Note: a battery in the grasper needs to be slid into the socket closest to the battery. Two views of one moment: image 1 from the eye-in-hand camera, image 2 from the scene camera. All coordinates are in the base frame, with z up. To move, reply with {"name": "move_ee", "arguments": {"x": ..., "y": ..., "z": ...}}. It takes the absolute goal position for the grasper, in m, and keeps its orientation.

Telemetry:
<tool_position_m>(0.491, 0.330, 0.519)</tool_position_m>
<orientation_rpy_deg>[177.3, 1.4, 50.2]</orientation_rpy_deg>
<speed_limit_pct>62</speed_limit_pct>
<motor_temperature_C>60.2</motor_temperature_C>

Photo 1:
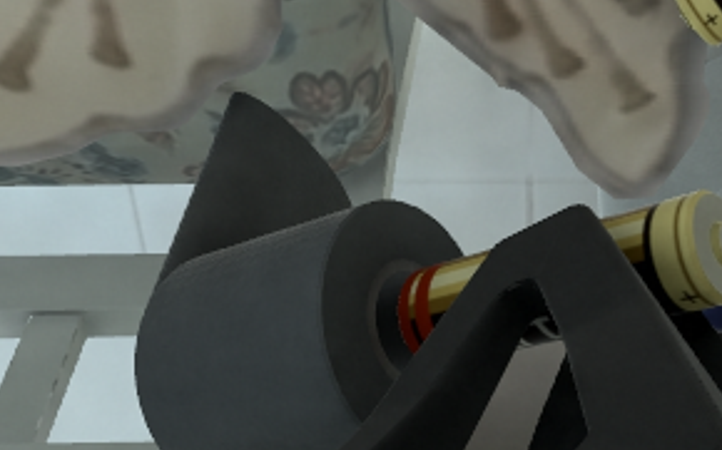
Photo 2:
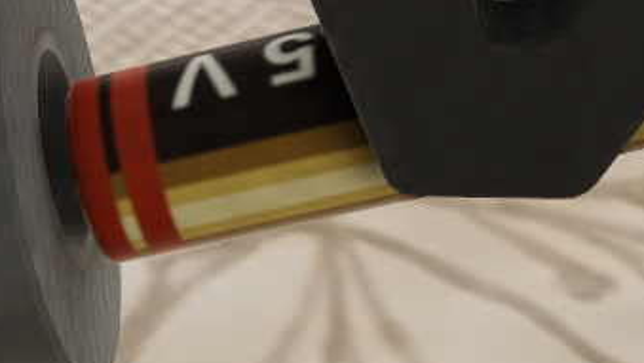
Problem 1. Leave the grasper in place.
{"name": "move_ee", "arguments": {"x": 0.491, "y": 0.330, "z": 0.519}}
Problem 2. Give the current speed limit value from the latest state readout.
62%
